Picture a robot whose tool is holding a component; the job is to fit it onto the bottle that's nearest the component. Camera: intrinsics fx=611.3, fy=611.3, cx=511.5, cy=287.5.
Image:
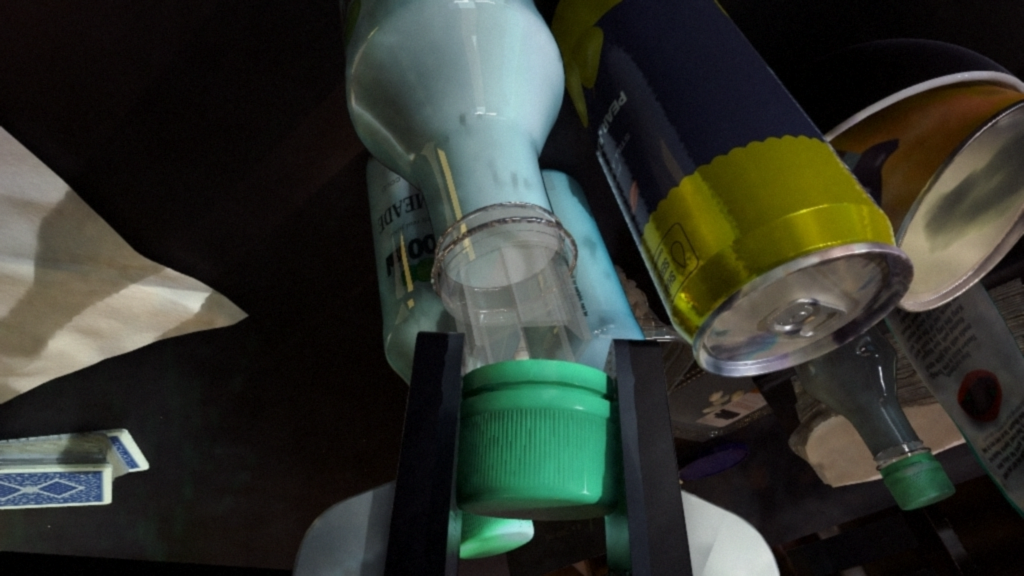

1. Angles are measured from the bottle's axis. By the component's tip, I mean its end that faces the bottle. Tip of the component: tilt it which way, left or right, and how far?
15° to the left
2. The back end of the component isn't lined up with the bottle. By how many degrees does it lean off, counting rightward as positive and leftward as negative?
-15°
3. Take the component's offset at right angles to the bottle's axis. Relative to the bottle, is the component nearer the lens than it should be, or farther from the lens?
Farther
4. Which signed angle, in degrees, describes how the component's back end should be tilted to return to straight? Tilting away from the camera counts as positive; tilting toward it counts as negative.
-7°
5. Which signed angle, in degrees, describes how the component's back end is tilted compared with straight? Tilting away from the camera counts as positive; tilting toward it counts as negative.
+7°
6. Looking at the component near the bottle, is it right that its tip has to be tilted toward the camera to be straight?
No
